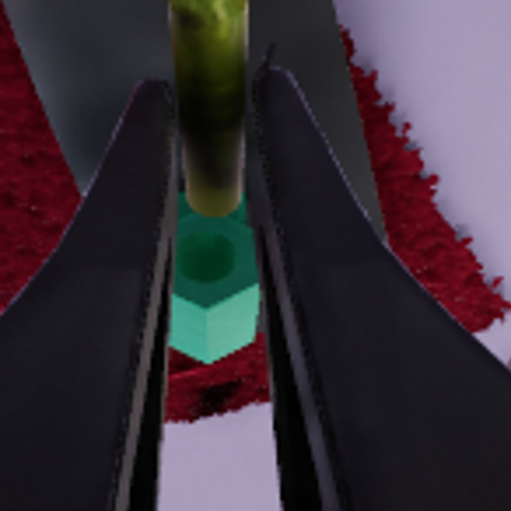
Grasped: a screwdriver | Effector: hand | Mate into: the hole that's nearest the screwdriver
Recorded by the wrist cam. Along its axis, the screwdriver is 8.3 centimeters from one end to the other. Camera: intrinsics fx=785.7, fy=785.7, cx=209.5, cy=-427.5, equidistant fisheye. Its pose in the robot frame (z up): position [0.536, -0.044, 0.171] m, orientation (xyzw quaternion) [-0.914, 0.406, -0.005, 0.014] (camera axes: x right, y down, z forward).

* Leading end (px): [214, 197]
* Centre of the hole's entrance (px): [205, 257]
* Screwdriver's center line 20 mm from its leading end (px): [212, 129]
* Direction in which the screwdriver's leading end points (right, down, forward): [0.02, 0.96, 0.27]
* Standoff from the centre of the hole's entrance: 21.6 mm
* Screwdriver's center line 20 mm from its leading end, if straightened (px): [213, 136]
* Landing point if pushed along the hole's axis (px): [214, 246]

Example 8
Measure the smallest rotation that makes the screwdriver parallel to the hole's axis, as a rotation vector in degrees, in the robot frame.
[3, -3, -1]

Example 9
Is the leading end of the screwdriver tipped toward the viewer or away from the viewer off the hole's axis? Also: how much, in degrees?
Toward, 4°

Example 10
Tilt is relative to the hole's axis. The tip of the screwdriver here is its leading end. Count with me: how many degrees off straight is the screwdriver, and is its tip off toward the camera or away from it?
4 degrees, toward the camera.

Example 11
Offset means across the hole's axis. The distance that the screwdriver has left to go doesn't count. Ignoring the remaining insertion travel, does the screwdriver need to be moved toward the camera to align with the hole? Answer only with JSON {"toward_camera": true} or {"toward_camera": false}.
{"toward_camera": true}

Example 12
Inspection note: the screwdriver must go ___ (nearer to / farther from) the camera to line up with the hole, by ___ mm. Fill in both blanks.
Nearer to, 2.2 mm

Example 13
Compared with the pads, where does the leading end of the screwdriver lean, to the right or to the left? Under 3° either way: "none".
none

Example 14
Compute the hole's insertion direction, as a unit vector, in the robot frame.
[-0.69, -0.63, -0.36]
